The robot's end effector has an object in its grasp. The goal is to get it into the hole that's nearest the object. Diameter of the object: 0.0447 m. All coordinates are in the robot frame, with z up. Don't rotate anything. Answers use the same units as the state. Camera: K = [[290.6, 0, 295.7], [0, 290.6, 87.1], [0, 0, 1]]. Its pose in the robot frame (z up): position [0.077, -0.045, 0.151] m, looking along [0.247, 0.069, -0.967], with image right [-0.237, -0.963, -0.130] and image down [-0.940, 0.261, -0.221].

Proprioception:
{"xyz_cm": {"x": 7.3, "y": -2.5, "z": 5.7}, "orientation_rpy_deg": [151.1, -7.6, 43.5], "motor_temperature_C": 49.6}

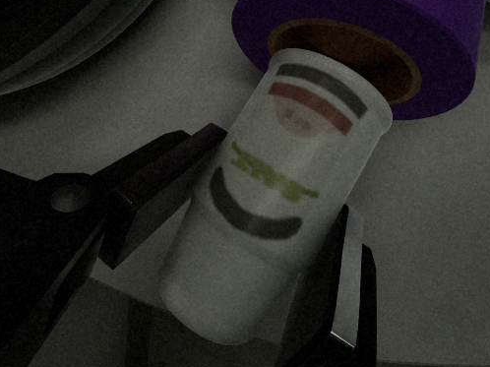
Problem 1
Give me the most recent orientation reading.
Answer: [151.1, -7.6, 43.5]
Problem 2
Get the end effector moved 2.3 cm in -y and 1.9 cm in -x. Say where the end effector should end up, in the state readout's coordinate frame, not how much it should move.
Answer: {"x": 5.4, "y": -4.8, "z": 5.7}
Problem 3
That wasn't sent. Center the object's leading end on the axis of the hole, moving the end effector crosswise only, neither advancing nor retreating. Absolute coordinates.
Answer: {"x": 7.3, "y": -2.6, "z": 5.7}
